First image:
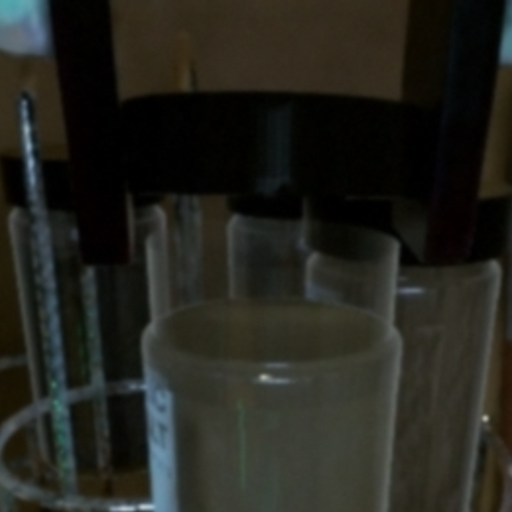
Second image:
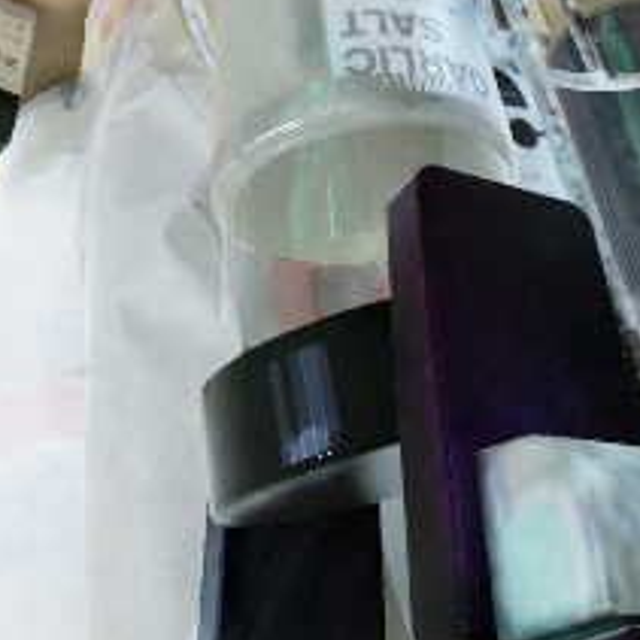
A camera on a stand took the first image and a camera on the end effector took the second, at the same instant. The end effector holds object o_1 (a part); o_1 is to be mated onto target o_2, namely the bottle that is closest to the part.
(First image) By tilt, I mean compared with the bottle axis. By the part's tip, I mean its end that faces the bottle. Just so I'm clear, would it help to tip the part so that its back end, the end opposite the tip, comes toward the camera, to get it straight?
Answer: Yes
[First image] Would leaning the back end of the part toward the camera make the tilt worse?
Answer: No
